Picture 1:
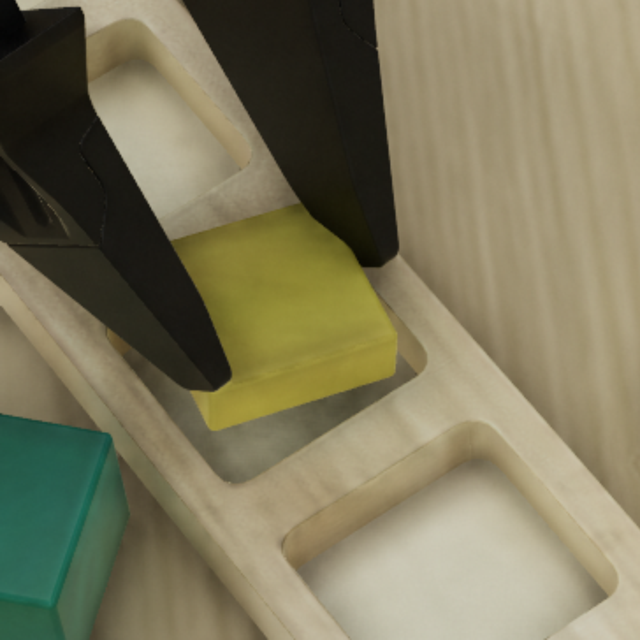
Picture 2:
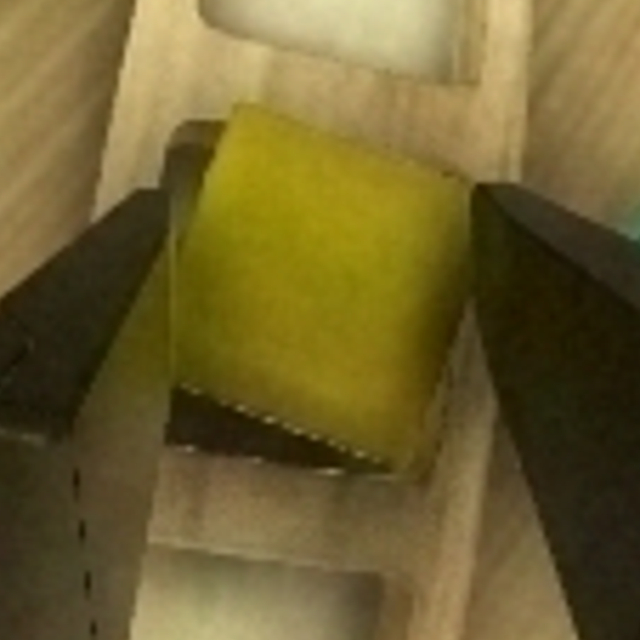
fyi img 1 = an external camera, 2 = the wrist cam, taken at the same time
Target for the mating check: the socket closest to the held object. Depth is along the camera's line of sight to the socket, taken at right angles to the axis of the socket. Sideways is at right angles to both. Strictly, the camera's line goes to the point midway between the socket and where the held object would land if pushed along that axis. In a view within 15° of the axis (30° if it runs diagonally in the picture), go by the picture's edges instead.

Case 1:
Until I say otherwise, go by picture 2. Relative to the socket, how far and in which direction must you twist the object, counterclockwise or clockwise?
Twist it 12° counterclockwise.
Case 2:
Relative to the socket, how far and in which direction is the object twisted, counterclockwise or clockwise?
It's twisted 12° clockwise.
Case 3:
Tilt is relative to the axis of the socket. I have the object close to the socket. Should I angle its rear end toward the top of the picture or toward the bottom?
Bottom
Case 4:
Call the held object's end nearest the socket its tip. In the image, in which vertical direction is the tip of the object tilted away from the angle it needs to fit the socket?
Down
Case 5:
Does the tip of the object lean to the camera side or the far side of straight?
It leans to the far side, by 7°.
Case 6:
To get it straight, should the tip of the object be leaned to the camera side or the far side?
Lean it 7° to the camera side.
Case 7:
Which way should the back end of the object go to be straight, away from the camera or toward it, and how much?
Away from the camera, 7 degrees.
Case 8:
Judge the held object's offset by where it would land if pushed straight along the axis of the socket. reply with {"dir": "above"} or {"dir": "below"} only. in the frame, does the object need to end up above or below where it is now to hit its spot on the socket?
{"dir": "below"}
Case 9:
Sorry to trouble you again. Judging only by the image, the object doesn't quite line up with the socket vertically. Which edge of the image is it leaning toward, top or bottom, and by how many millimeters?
Top, 1 mm
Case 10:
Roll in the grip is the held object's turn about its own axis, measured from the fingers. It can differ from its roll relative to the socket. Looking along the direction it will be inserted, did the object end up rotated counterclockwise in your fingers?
No
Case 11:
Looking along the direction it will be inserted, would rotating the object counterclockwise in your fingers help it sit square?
Yes
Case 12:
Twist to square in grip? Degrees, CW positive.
-22°
